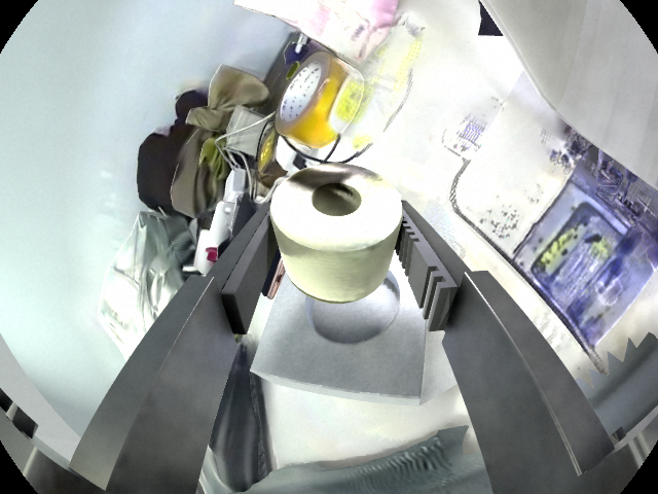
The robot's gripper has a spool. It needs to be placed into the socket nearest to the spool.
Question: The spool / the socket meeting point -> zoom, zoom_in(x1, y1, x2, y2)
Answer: zoom_in(270, 160, 510, 400)
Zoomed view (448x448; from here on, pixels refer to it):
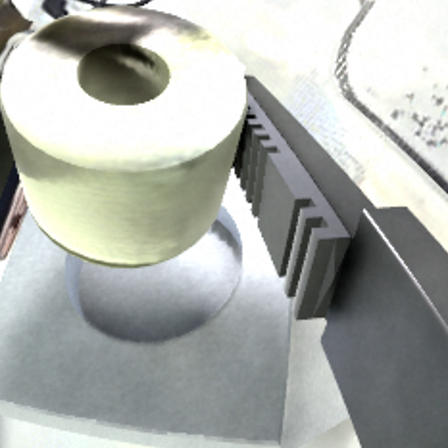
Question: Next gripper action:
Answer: Tilt the spool's rear end 13.3 deg left and 7.7 deg away from the camera, pivoting on its leading end. Move the spool 2.6 mm towards the camera. Then slide it straight in.
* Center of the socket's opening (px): x=150, y=256
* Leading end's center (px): x=124, y=180
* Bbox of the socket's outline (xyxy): [64, 183, 242, 343]
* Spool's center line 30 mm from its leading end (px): x=123, y=72
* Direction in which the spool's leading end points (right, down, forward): [0.02, 0.63, 0.78]
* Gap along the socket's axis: 26.8 mm
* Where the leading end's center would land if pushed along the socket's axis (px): x=151, y=246
